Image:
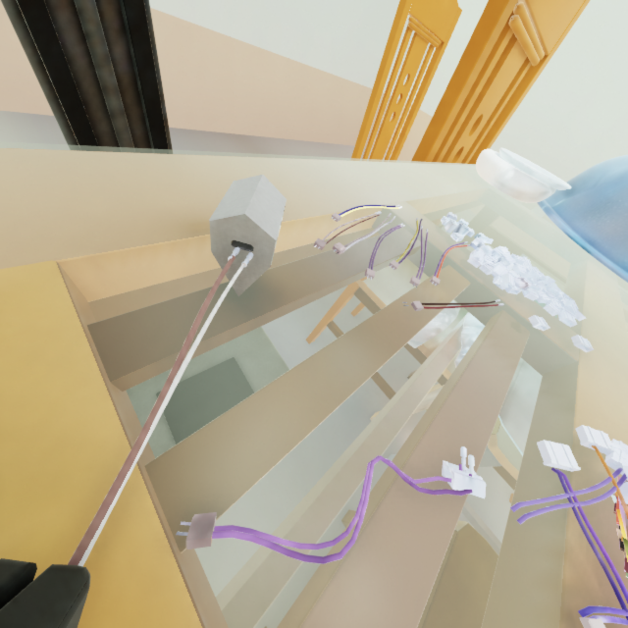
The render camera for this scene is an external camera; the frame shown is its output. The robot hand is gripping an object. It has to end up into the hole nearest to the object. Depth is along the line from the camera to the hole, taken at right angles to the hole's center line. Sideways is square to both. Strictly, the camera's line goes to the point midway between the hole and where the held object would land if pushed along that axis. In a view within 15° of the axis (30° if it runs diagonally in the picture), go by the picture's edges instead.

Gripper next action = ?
Tilt the object's back end 5 degrees right and 6 degrees to the far side, pivoting on its leading end. Move the object 0.0013 m left and 0.0009 m to the far side. Then slide it straight in.
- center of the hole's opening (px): (242, 246)
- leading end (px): (244, 251)
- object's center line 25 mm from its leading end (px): (216, 299)
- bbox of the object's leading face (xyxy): [235, 246, 254, 255]
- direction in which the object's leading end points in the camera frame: [0.07, -0.70, 0.71]
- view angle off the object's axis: 35 degrees
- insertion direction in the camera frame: [0.04, -0.79, 0.62]
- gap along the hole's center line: 0.0028 m
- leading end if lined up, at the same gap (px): (240, 251)
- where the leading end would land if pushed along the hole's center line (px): (246, 246)
